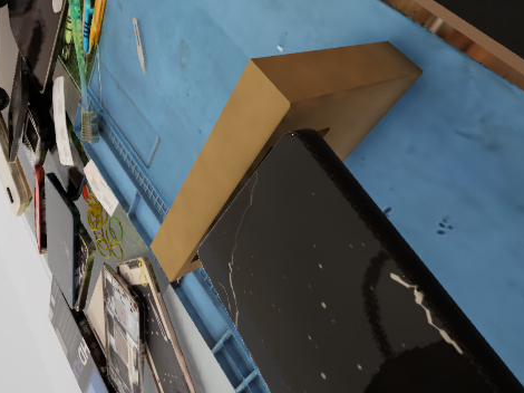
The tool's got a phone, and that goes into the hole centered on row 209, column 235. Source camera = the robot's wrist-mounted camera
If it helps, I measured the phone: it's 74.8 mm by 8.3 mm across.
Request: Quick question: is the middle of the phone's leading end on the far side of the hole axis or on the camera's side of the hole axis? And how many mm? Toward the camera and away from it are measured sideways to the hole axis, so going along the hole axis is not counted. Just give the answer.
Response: camera's side, 23 mm
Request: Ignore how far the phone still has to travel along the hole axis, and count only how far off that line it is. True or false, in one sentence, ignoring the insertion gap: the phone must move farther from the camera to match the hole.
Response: True, it must move farther from the camera.
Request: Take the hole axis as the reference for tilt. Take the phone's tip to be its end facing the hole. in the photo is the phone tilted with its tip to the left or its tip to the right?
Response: right
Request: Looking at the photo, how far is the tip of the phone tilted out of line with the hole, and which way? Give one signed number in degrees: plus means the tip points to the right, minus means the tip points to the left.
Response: 3°
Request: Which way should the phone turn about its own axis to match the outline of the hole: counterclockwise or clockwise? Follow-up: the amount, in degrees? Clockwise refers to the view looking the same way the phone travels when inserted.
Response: clockwise, 1 deg
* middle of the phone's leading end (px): (242, 195)
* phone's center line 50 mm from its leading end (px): (338, 346)
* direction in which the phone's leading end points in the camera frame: [-0.49, -0.74, 0.46]
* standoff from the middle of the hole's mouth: 4 mm
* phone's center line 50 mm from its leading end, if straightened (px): (347, 339)
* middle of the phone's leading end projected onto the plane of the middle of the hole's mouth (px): (235, 186)
